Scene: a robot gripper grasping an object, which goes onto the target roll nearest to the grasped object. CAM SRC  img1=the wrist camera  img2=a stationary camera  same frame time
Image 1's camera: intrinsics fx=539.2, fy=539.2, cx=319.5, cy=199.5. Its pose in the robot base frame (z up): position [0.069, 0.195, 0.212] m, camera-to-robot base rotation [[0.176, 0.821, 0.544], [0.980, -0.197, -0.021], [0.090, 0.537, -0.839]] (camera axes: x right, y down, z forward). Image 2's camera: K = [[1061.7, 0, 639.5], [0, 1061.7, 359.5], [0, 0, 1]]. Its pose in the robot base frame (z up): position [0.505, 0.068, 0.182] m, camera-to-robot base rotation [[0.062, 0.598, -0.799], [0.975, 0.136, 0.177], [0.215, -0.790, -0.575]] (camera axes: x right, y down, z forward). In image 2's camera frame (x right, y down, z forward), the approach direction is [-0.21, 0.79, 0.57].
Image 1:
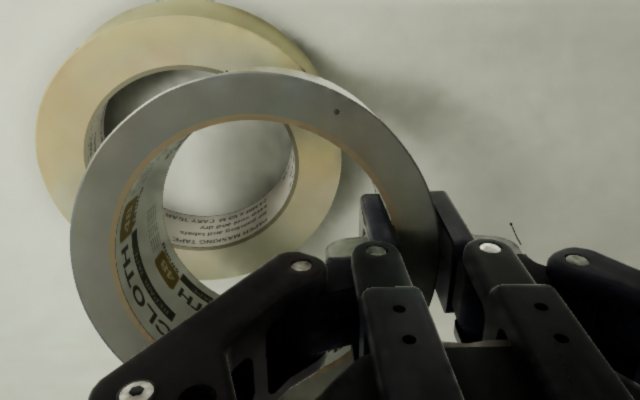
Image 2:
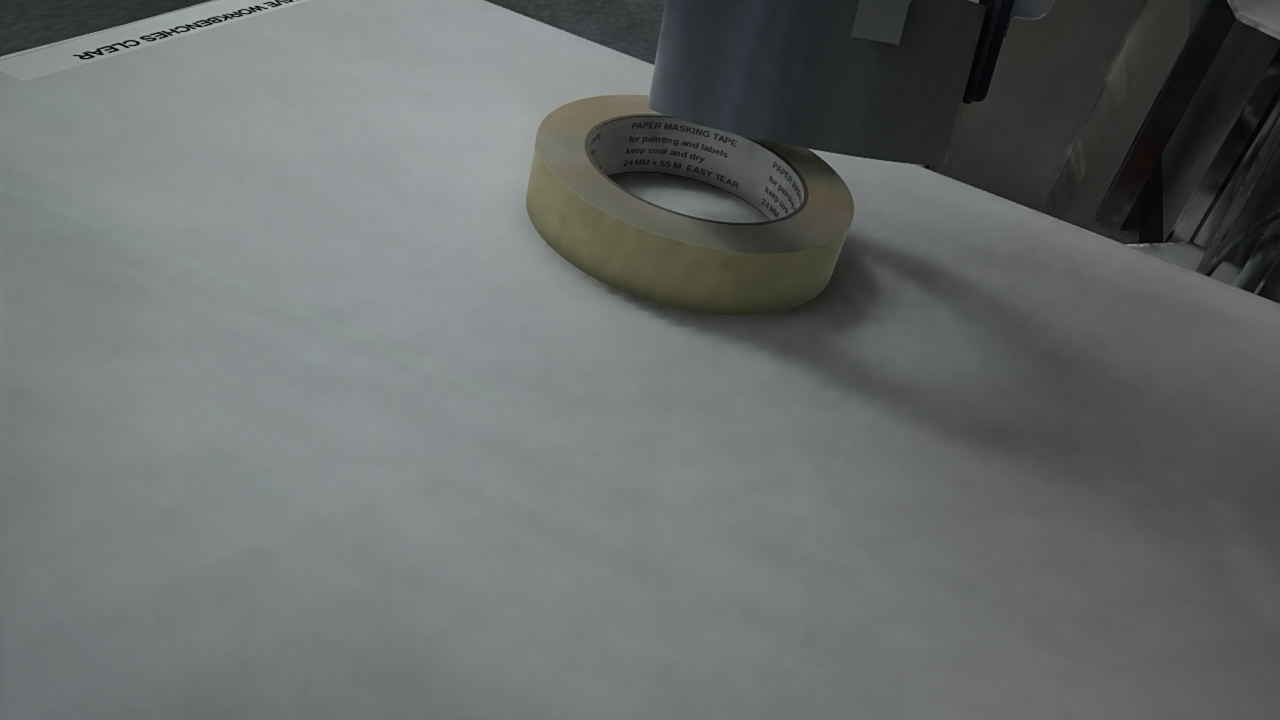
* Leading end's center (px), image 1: (269,210)
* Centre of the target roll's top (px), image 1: (194,167)
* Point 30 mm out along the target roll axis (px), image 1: (184,210)
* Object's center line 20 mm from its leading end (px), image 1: (265,227)
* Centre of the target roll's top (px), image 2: (697,165)
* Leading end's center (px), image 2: (795,132)
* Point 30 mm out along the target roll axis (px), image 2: (719,86)
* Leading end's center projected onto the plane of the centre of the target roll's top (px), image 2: (775,192)
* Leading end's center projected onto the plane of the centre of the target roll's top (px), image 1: (268,178)

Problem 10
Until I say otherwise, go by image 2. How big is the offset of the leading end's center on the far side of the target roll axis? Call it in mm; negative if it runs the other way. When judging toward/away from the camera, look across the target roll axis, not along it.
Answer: -3.8

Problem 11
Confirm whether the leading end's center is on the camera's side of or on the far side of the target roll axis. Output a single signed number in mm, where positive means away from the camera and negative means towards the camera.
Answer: -3.8

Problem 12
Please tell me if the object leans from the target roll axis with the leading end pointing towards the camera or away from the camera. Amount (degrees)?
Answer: 17° towards

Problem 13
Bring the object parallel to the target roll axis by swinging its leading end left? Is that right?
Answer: Yes

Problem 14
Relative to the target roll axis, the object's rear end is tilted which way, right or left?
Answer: Left
